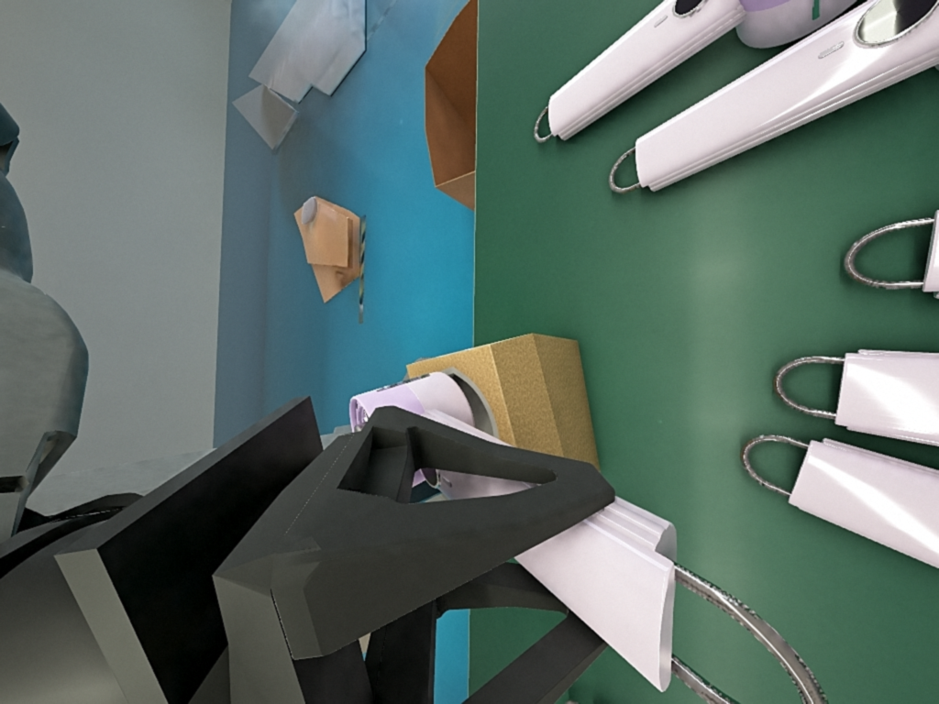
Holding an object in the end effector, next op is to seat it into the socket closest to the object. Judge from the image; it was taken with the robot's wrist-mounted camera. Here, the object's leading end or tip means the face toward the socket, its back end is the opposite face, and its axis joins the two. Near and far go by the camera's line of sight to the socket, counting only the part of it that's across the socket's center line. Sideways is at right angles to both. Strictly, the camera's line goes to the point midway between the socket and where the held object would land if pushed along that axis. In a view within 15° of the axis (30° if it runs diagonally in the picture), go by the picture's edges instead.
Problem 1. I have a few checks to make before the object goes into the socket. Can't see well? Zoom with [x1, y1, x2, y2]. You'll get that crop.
[340, 300, 540, 500]
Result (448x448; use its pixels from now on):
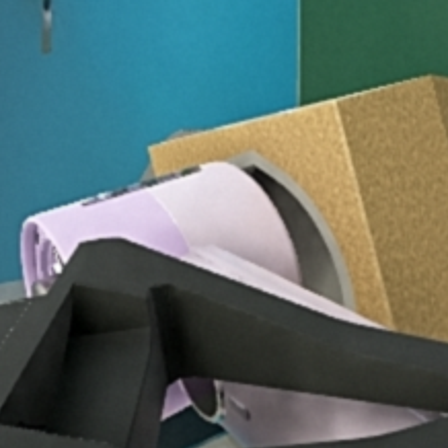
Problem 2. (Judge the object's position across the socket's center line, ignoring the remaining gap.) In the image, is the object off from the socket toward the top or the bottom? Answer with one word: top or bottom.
top
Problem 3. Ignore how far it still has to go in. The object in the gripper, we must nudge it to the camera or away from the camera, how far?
To the camera, 2.5 mm.
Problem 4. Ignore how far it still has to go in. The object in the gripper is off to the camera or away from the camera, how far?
Away from the camera, 2.5 mm.
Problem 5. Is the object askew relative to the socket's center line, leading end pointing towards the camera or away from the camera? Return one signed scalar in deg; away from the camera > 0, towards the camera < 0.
-2
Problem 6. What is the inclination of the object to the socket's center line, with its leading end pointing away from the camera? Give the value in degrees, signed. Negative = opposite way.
-2
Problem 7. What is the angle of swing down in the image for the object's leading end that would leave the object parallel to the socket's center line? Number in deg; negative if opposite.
-1
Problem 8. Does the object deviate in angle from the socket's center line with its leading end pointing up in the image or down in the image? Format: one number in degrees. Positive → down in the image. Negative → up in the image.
1
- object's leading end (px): (243, 255)
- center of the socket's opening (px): (268, 273)
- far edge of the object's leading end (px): (206, 274)
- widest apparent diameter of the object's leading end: 200 px
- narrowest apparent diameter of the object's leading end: 94 px
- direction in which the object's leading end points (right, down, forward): [0.78, -0.22, 0.58]
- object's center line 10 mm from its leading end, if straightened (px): (217, 267)
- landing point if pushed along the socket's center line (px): (254, 251)
